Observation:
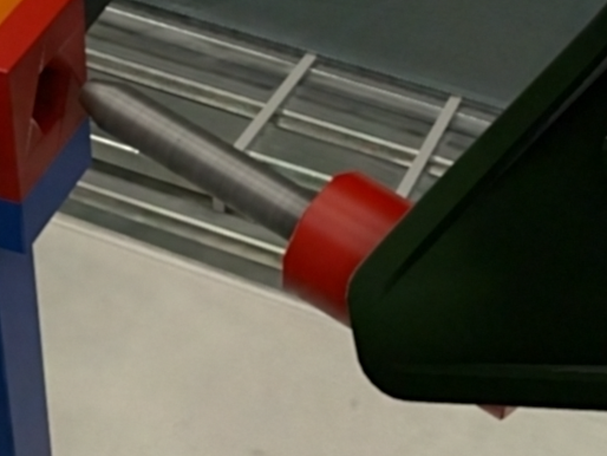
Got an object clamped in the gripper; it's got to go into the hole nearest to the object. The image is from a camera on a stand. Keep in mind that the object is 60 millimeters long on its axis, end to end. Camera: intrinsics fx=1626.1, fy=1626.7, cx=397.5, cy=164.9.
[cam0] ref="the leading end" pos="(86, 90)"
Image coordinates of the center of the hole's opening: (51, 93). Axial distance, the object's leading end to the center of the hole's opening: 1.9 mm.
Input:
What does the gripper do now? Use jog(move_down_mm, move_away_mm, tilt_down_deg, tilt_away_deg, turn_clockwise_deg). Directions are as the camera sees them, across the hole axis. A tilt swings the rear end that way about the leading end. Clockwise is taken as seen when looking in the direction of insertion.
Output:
jog(1.3, -4.8, -15, 6, 0)
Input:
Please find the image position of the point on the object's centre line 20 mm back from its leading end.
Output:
(228, 174)
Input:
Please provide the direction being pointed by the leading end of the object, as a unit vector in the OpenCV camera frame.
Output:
[-0.84, -0.48, 0.27]
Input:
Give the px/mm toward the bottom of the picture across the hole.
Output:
9.0
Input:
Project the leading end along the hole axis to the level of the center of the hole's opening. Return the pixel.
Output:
(70, 86)
